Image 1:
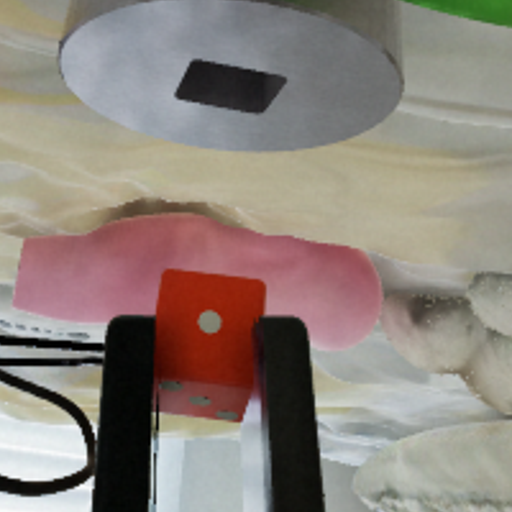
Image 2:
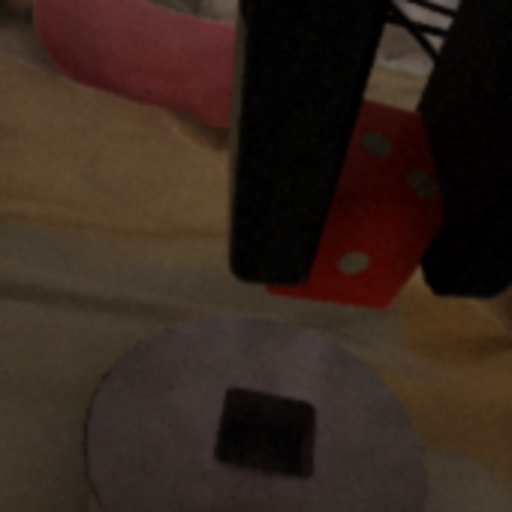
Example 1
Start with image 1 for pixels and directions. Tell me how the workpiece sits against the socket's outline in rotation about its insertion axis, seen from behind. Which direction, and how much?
Counterclockwise, 10.3 degrees
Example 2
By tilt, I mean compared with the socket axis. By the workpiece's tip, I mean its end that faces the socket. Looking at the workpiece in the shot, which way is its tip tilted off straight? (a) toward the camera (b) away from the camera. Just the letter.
b
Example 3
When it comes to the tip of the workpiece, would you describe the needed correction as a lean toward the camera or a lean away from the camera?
Toward
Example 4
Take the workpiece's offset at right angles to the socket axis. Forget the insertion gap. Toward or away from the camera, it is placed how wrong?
Too far away from the camera
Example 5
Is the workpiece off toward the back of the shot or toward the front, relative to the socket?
Toward the back
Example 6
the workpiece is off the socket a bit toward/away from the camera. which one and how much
away, 2 mm
